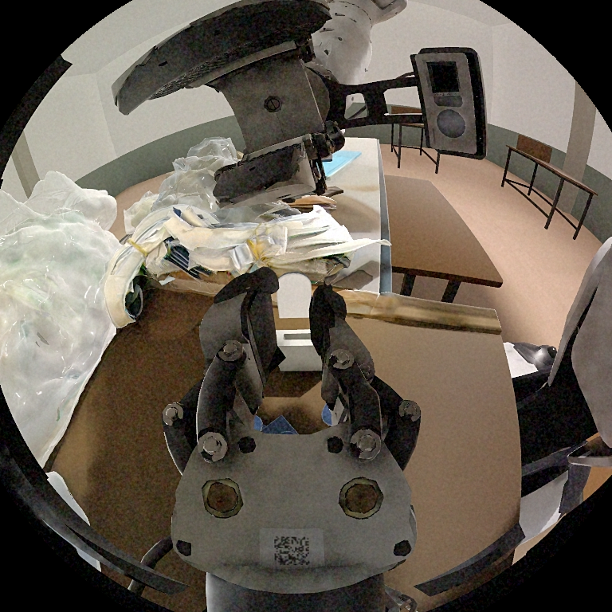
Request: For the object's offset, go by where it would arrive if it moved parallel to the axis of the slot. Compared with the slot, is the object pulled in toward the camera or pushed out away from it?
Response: Pulled in

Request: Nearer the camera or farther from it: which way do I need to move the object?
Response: Farther from it.

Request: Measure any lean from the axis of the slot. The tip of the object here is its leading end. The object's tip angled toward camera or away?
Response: away

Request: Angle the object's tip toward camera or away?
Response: toward

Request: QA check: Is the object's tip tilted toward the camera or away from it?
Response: The tip is tilted 7° away from the camera.

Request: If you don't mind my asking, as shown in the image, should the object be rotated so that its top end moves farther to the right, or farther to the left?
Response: Its top end should move 4° farther to the left.

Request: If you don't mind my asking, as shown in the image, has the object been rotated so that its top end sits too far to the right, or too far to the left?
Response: Its top end sits 4° too far to the right.
